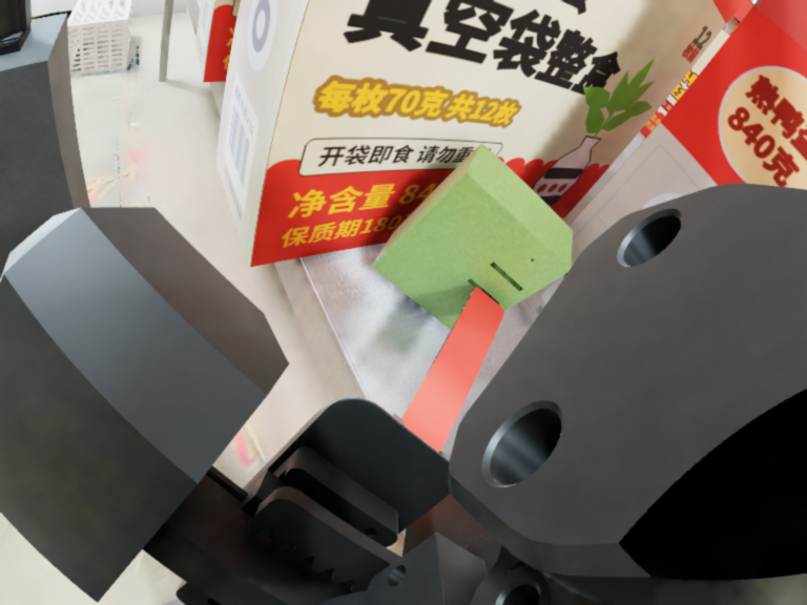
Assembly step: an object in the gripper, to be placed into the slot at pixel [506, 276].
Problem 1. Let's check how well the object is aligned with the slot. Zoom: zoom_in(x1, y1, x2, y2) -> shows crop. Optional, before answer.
zoom_in(380, 200, 620, 440)
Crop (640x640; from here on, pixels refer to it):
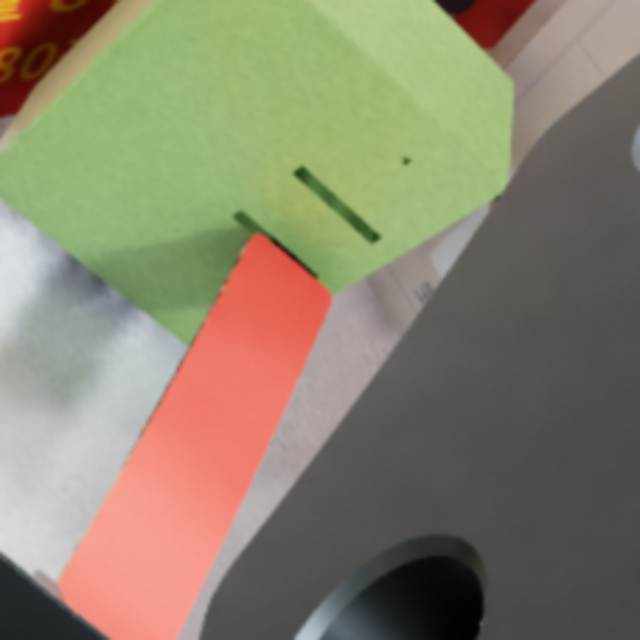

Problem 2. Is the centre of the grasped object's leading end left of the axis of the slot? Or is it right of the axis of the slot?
Left

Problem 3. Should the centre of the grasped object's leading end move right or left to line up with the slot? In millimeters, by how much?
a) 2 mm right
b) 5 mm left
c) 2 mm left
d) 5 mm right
d

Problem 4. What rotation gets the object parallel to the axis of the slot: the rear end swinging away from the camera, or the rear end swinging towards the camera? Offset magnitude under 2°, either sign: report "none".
none

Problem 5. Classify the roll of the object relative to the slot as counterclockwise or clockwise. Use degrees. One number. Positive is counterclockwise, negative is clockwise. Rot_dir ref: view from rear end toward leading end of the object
6

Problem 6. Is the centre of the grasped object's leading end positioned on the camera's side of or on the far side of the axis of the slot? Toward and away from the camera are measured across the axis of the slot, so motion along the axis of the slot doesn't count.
Far side

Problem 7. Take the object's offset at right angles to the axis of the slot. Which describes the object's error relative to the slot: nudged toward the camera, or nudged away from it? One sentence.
It's nudged away from the camera.

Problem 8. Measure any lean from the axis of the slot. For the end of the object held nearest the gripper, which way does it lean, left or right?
left

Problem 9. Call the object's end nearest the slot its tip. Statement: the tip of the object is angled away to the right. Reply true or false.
true

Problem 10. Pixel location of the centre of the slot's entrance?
(337, 205)

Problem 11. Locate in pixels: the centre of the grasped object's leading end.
(293, 264)

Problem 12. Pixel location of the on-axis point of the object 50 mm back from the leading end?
(187, 475)

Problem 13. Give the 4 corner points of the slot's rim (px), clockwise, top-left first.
(291, 173), (302, 165), (382, 237), (371, 244)

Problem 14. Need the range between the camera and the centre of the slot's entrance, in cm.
19.1 cm

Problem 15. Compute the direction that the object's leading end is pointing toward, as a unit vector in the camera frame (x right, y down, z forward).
[0.45, -0.63, 0.63]

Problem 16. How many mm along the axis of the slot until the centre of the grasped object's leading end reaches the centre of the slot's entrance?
4 mm

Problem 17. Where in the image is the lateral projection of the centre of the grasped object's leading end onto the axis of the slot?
(334, 220)
